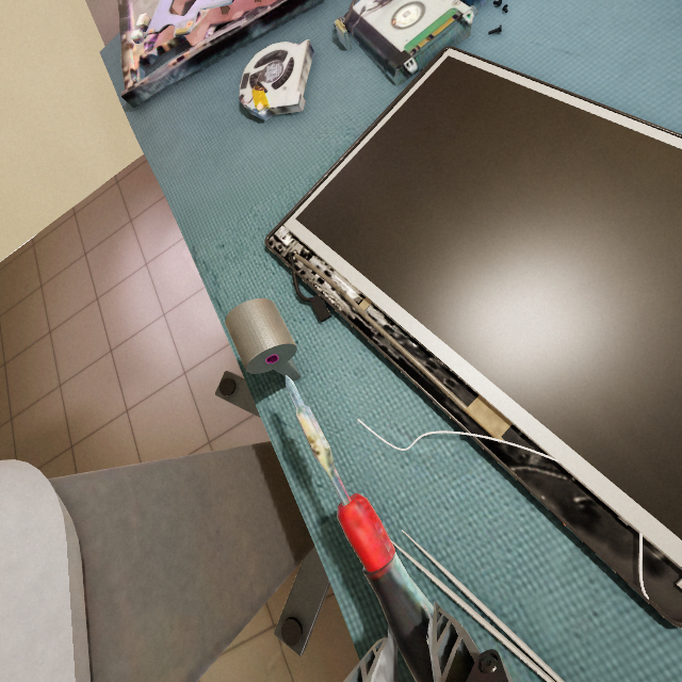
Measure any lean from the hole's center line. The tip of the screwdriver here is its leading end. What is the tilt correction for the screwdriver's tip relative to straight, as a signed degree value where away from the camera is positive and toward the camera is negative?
+6°

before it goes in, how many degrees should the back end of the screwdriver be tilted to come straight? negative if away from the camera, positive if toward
+6°

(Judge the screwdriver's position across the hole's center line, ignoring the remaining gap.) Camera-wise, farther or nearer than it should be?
Farther

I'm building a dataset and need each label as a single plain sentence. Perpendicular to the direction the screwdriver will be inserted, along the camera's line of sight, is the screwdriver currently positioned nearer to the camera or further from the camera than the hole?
It is positioned further from the camera.

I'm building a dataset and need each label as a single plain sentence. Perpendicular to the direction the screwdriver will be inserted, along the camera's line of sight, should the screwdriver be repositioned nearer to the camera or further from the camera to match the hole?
It should be repositioned nearer to the camera.

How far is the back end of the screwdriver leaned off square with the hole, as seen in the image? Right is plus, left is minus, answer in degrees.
4°

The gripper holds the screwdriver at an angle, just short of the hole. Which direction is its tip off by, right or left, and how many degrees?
Left, 4 degrees

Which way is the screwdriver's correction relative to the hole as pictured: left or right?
Left

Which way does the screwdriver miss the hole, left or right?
right
